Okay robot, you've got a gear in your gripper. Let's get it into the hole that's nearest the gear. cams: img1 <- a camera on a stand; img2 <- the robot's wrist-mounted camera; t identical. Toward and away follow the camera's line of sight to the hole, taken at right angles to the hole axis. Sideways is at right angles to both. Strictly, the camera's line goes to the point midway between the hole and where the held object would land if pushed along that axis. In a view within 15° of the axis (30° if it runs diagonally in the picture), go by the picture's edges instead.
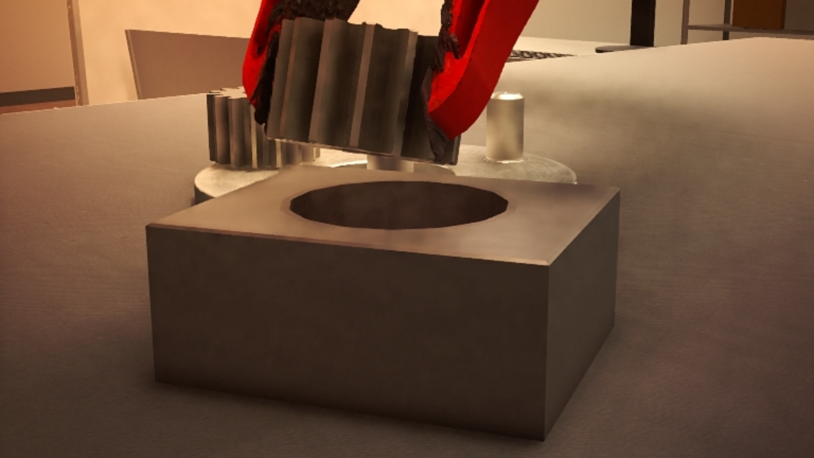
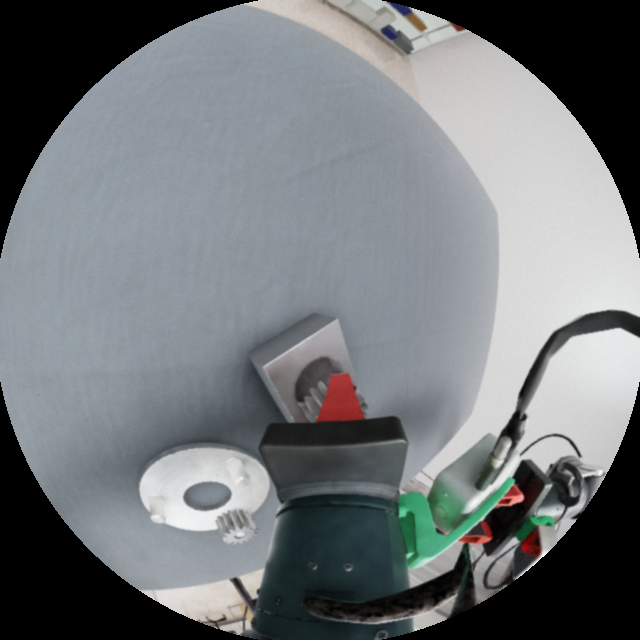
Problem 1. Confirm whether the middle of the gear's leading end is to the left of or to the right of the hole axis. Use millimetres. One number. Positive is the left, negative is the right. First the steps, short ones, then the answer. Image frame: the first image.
Leading end at x=361, y=152, hole at x=398, y=202
Gap along the axis ≈ 9.8 mm
Pushed straight in, it lands at x=361, y=195
Its miss has a component of 37.0 px to the left
Scale that way ≈ 4.58 px/mm
Offset = 37.0 / 4.58 = 8.1 mm
Final answer: +8.1

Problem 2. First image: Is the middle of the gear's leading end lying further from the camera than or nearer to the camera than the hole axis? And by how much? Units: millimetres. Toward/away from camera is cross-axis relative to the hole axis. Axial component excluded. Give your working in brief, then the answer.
The first image: leading end at x=361, y=152, hole at x=398, y=202
The second image: leading end at x=328, y=401, hole at x=320, y=384
Let g be the gap along the axis, d the offset away from the first image's camera, and s the offset to the right in the first image
s ≈ -8.1 mm
In the first image it looks 11.2 mm out along the axis: 0.98 g + 0.22 d = 11.2
In the second image it looks 7.9 mm across the axis (down is positive): 1.0 d - 0.06 s = 7.9
Solving: g = 9.8 mm, d = 7.4 mm
Final answer: further, 7.4 mm

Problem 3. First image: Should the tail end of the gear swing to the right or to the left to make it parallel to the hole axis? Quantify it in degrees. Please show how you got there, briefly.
Leading end at x=361, y=152
20 mm back along its center line: x=374, y=61
If it were straight, that would be at x=359, y=60
The difference has a component of 13.9 px to the right
At about 4.61 px/mm, that's 13.9 / 4.61 = 3.0 mm
Its tail end leans asin(3.0 / 20) = 9° that way, so its leading end points to the left
Final answer: left, 9°

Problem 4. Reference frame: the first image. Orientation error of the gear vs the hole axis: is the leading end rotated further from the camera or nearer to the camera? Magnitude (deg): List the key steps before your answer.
If it were straight, the gear would be seen about 80° from end-on
It's seen about 91° from end-on
Its tail end leans 91 - 80 = 11° further from the camera, so its leading end points nearer to the camera
Final answer: nearer, 11°
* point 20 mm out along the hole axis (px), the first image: x=398, y=110
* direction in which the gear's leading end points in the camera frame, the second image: [-0.36, -0.22, 0.91]
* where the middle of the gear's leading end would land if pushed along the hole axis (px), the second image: x=320, y=396
